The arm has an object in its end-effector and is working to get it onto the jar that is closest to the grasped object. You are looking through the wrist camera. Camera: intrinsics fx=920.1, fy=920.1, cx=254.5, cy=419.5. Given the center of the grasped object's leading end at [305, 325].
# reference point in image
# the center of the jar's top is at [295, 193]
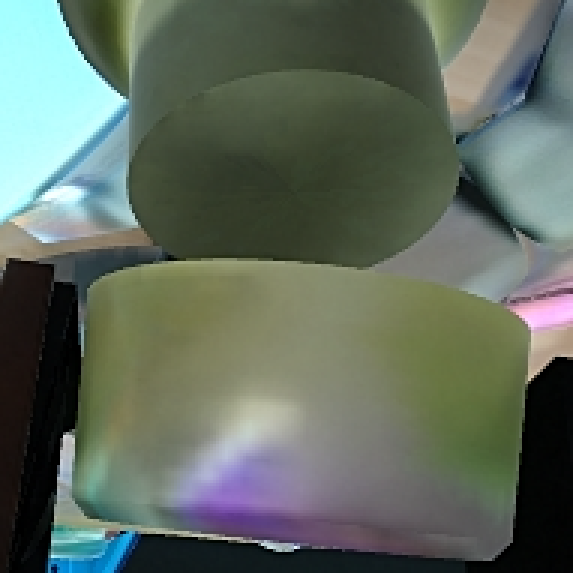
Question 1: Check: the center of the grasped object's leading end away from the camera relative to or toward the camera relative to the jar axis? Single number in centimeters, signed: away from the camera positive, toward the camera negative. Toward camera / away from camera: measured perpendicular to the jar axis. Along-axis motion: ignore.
-0.01
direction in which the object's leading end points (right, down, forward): [0.10, -0.99, 0.10]
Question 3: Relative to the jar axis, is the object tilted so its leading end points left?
no
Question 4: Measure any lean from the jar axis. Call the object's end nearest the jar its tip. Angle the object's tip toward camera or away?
away
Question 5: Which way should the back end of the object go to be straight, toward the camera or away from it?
Toward the camera, by 18°.
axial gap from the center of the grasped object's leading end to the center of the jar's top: 1.77 cm
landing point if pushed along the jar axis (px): [293, 193]
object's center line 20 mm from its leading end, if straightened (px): [322, 499]
